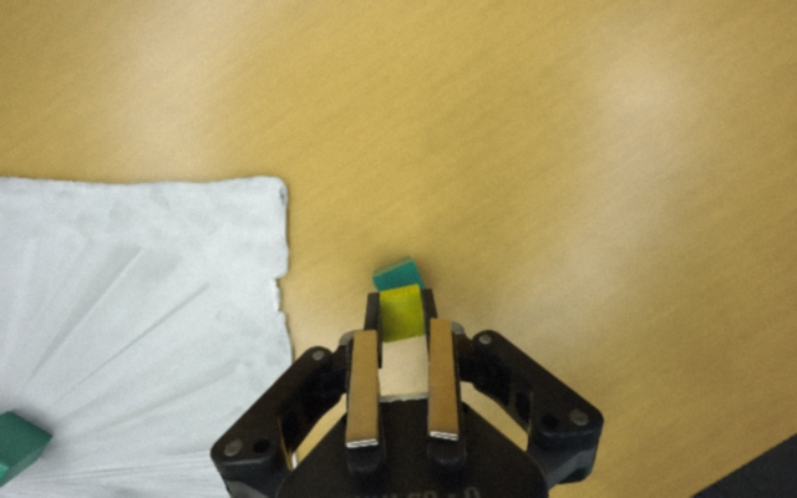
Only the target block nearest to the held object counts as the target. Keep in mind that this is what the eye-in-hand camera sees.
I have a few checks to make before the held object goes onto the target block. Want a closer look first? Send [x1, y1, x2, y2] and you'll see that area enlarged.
[320, 230, 470, 380]
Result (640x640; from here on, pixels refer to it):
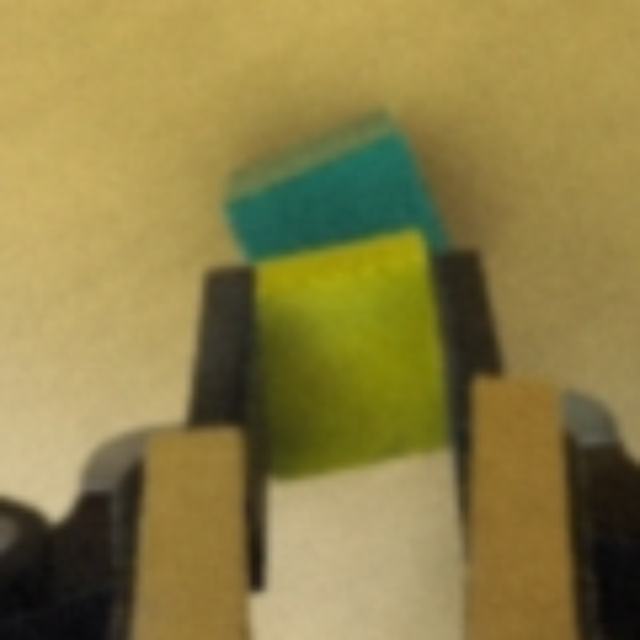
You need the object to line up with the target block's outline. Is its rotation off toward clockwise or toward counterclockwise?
It's off toward clockwise.
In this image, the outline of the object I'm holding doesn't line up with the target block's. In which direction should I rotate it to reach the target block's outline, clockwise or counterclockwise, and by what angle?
Counterclockwise, 11°.
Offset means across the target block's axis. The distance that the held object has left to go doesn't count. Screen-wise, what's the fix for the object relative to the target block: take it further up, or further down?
Take it further up on the screen.
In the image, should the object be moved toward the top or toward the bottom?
Top
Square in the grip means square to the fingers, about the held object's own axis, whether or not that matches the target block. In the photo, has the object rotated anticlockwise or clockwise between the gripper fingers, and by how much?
It has rotated 6° anticlockwise between the fingers.
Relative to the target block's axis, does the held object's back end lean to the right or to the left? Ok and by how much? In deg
2° left
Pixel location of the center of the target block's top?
(346, 252)
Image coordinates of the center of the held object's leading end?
(348, 336)
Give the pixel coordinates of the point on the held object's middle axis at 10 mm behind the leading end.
(349, 360)
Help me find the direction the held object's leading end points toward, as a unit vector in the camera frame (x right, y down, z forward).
[-0.01, -0.16, 0.99]
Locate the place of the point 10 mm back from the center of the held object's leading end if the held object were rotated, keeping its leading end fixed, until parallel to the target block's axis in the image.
(351, 358)
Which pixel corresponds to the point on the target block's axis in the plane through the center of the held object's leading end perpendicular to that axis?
(353, 285)
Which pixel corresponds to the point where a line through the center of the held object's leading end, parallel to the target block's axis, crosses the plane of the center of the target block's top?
(342, 299)
